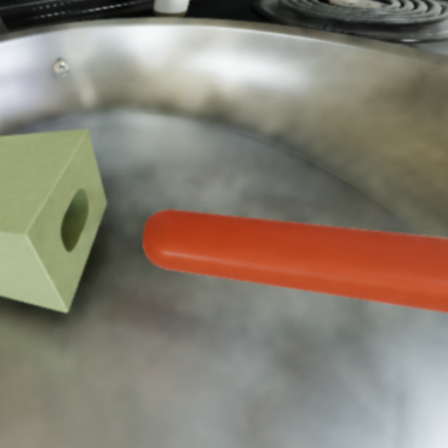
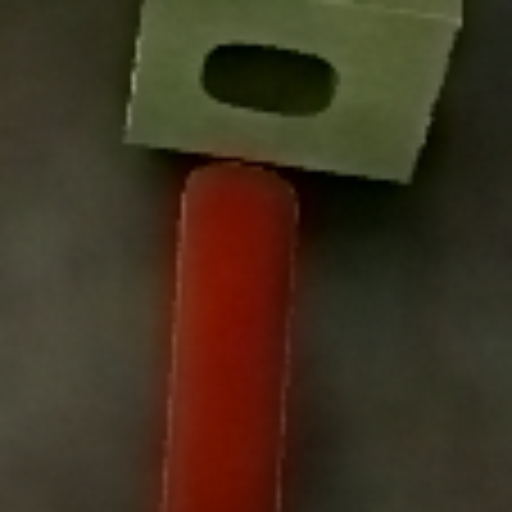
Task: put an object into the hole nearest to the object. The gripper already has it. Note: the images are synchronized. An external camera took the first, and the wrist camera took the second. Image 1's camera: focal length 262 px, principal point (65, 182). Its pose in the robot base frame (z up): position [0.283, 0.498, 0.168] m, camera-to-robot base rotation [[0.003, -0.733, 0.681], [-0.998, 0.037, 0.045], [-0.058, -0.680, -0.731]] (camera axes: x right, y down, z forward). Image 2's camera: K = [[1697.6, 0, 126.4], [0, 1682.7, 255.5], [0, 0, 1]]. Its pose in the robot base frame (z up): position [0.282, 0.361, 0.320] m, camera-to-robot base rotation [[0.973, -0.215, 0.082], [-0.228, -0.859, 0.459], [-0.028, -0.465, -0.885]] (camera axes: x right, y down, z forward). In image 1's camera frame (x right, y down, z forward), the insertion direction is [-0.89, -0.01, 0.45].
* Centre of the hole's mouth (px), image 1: (76, 218)
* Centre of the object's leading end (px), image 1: (144, 234)
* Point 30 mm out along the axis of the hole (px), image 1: (184, 227)
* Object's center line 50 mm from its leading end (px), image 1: (419, 270)
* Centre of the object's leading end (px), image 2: (241, 173)
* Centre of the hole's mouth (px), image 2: (269, 80)
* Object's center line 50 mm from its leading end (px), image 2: (222, 465)
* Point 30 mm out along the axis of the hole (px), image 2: (259, 218)
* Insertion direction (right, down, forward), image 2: [0.10, -0.73, 0.68]
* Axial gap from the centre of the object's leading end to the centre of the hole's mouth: 20.6 mm
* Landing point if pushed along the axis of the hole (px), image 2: (248, 81)
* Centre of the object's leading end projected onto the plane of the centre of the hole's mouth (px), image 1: (73, 227)
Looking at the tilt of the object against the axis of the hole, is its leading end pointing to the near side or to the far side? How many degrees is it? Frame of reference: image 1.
Near side, 4 deg
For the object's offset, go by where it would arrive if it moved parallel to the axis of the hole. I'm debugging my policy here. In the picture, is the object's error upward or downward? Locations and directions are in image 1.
Downward
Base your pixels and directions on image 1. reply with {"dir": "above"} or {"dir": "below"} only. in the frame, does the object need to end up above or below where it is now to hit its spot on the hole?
{"dir": "above"}
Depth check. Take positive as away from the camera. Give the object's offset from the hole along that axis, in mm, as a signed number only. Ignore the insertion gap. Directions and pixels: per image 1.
-1.4
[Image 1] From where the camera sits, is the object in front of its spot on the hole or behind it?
in front
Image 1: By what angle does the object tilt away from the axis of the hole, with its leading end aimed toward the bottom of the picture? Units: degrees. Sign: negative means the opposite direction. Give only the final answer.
-2
